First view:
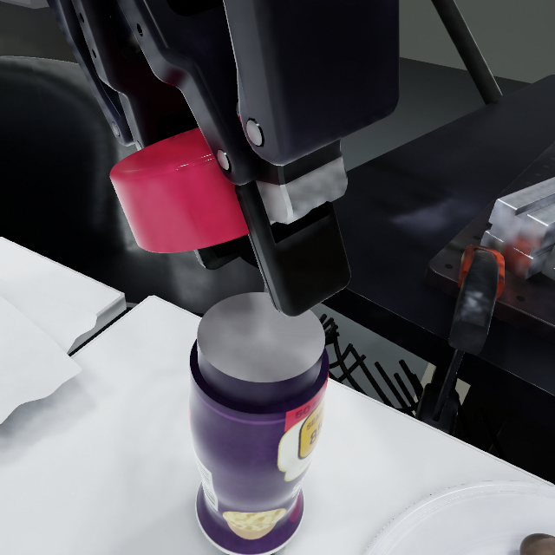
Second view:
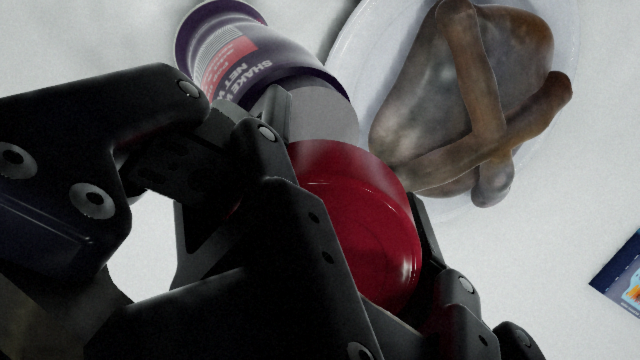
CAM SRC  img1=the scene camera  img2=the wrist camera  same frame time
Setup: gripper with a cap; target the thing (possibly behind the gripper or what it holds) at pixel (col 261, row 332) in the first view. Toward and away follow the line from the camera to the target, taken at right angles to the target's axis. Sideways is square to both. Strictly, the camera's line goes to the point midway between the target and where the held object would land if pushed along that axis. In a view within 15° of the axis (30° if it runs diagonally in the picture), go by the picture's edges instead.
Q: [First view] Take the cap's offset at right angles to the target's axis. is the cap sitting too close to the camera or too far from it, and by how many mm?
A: too far from the camera, 4 mm
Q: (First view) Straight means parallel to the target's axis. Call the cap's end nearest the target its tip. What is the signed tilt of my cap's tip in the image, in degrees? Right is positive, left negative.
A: 19°
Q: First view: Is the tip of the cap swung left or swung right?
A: It's swung right.
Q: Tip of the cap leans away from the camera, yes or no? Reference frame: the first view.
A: No
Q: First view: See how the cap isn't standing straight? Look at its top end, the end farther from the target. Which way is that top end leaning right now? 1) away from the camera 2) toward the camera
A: 1
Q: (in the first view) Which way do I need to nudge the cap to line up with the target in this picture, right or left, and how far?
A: Right, 13 mm
